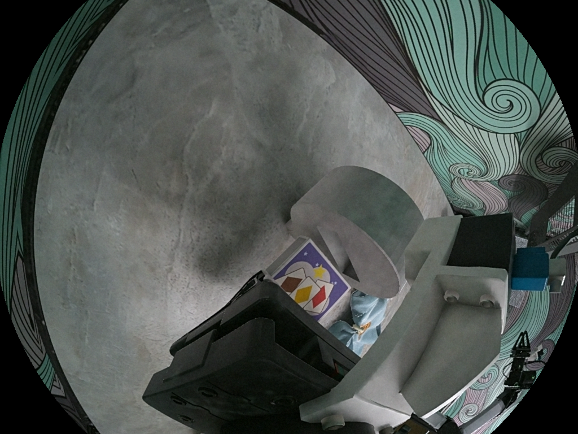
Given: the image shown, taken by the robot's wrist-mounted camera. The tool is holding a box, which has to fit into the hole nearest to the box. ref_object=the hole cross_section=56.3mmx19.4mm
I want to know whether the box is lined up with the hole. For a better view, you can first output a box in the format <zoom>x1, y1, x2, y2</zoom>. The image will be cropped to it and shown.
<zoom>280, 200, 430, 350</zoom>
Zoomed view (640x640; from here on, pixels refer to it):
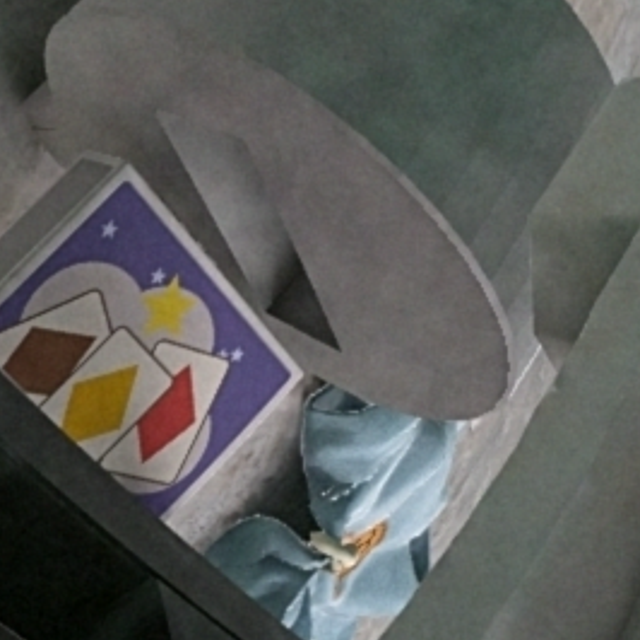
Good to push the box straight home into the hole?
No. Tilt the box's rear end 4° towards the camera, pivoting on its leading end. Turn it 19° clockwise, as seen from its rear end. Move the box 5 mm right and 14 mm towards the camera. Then guide it straight in.
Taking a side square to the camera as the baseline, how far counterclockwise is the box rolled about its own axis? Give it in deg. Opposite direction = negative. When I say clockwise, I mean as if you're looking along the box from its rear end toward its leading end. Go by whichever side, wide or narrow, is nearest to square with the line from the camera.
-29
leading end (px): (201, 263)
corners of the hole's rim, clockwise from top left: (151, 105), (244, 139), (342, 353), (265, 312)
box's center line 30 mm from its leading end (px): (82, 386)
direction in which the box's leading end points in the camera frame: [0.71, -0.67, 0.23]
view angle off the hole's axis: 70°
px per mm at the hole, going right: 6.1
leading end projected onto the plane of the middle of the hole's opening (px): (218, 243)
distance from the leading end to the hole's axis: 15 mm
